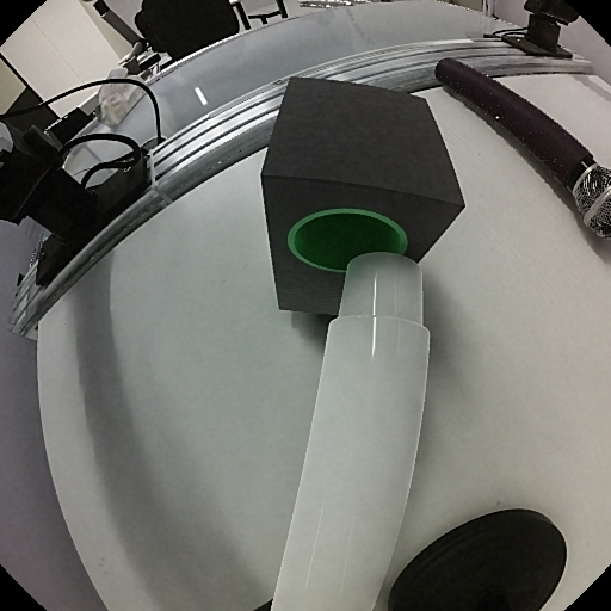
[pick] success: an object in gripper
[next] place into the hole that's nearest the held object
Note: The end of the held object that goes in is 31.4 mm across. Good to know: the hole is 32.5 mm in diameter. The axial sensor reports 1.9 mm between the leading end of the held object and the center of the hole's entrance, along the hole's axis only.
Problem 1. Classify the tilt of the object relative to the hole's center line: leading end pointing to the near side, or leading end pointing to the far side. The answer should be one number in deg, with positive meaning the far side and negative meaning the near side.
0

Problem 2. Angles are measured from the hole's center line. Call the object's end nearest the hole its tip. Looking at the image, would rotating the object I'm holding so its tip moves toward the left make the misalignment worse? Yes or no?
No

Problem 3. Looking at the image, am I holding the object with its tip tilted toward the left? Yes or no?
No

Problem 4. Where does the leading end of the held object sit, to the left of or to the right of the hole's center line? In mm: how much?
Right, 11.7 mm

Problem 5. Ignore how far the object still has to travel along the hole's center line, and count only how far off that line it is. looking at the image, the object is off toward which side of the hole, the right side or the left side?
the right side

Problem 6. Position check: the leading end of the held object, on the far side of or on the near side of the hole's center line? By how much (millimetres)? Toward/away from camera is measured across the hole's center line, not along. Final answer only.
Far side, 11.7 mm

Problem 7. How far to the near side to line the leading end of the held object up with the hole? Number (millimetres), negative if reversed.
11.7

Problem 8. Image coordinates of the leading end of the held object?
[384, 269]

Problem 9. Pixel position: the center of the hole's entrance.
[347, 246]

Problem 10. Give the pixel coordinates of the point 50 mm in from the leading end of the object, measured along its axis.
[366, 426]

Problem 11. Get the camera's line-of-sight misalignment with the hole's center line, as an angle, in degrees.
59 degrees

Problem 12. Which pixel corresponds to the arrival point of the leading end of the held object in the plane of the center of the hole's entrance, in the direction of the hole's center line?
[384, 264]

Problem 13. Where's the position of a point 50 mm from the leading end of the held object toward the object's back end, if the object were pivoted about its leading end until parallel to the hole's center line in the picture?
[381, 427]
